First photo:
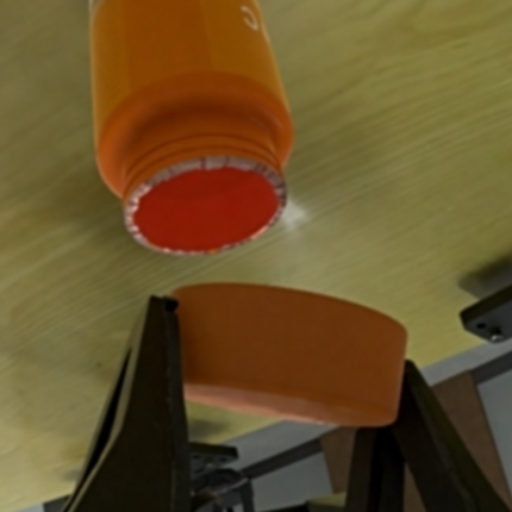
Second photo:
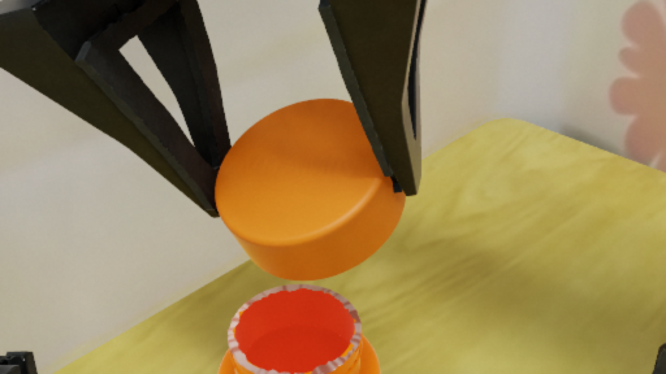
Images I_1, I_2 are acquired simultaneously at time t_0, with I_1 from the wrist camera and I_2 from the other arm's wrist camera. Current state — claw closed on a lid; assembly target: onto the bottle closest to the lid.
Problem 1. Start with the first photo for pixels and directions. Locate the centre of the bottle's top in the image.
(207, 212)
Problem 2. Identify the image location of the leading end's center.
(287, 319)
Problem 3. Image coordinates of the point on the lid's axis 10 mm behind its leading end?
(280, 366)
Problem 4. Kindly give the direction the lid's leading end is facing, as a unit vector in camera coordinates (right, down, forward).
[0.15, -0.96, 0.26]
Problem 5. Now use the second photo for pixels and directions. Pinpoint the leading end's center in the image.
(320, 204)
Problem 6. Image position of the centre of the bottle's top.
(295, 327)
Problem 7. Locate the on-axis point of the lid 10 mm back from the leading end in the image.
(308, 183)
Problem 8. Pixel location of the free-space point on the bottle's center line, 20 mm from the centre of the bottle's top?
(290, 276)
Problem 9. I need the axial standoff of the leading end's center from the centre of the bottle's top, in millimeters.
36.3 mm
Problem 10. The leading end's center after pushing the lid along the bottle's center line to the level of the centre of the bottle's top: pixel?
(326, 299)
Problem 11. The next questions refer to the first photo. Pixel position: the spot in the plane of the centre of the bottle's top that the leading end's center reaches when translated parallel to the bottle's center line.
(255, 181)
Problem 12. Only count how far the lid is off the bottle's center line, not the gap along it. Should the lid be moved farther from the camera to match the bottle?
Yes
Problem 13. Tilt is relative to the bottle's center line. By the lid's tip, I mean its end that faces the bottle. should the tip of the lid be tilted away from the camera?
yes
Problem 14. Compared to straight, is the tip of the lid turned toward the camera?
Yes
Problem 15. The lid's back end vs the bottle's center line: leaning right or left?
left
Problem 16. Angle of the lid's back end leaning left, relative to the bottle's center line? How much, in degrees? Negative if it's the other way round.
21
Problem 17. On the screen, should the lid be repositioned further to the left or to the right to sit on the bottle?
It should be repositioned further to the left.
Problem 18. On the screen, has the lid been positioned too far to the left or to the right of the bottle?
It has been positioned too far to the right.
